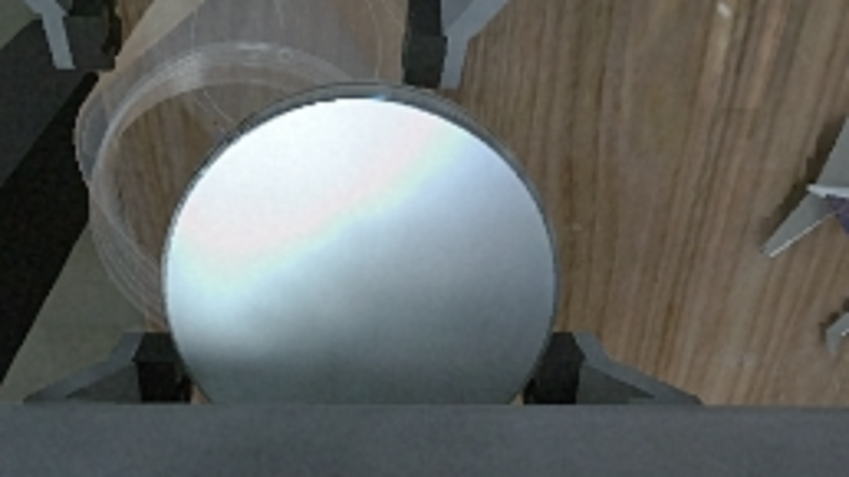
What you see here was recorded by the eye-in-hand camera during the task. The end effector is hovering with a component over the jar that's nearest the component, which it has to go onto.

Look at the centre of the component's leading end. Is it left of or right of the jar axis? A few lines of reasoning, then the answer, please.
Leading end at x=358, y=274, jar at x=246, y=231
Gap along the axis ≈ 18.2 mm
Pushed straight on, it lands at x=358, y=233
Its miss has a component of 111.7 px right
Scale that way ≈ 4.16 px/mm
Offset = 111.7 / 4.16 = 26.9 mm
Answer: Right
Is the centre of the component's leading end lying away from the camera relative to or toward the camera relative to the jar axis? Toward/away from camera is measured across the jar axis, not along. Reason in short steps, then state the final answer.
Leading end at x=358, y=274, jar at x=246, y=231
Gap along the axis ≈ 18.2 mm
Pushed straight on, it lands at x=358, y=233
Its miss has a component of 11.8 px toward the camera
Scale that way ≈ 3.6 px/mm
Offset = 11.8 / 3.6 = 3.3 mm
Answer: Toward
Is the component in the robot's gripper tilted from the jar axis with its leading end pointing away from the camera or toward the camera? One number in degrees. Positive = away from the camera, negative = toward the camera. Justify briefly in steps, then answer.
If it were straight, the component would be seen about 33° from end-on
It's seen about 20° from end-on
Its tail end leans 33 - 20 = 13° toward the camera, so its leading end points away from the camera
Answer: 13
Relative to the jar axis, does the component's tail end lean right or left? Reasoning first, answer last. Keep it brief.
Leading end at x=358, y=274
10 mm back along its center line: x=357, y=290
If it were straight, that would be at x=357, y=300
The difference has a component of 1.5 px left
At about 4.72 px/mm, that's 1.5 / 4.72 = 0.3 mm
Its tail end leans asin(0.3 / 10) = 2° that way, so its leading end points right
Answer: Left
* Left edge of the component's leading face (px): x=170, y=250
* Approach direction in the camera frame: [0.05, -0.60, 0.80]
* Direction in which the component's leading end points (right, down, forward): [0.05, -0.40, 0.92]
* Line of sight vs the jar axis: 31°
